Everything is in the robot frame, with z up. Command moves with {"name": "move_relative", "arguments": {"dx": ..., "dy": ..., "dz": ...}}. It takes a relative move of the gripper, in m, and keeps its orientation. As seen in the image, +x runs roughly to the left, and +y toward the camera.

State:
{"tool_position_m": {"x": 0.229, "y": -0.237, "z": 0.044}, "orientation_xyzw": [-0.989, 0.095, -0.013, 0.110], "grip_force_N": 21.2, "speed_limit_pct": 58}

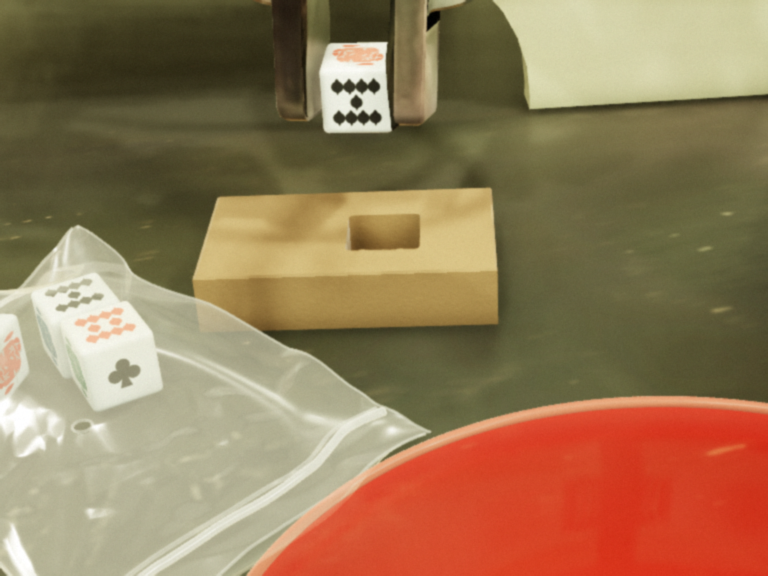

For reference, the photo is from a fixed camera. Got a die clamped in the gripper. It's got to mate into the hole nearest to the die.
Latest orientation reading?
[-0.989, 0.095, -0.013, 0.110]

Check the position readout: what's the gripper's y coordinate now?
-0.237 m

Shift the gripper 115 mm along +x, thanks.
{"name": "move_relative", "arguments": {"dx": 0.115, "dy": 0.000, "dz": 0.000}}

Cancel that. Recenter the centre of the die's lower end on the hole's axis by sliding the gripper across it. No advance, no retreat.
{"name": "move_relative", "arguments": {"dx": -0.004, "dy": 0.005, "dz": 0.000}}
